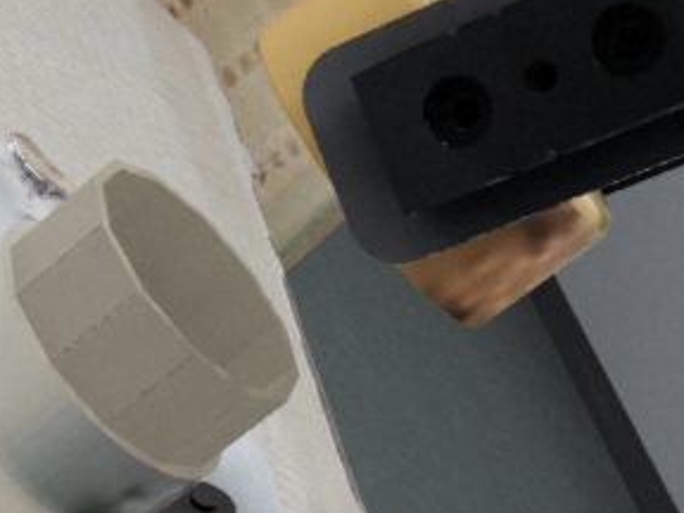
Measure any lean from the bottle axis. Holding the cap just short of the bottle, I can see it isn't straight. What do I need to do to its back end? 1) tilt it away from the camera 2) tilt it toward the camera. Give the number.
2
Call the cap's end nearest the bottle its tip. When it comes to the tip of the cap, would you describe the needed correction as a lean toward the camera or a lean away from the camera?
Away
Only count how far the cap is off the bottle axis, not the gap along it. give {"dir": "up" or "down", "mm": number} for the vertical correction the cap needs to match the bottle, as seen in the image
{"dir": "up", "mm": 3}
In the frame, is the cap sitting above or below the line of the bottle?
Below
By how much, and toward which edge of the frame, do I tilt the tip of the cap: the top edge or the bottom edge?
2° toward the bottom edge
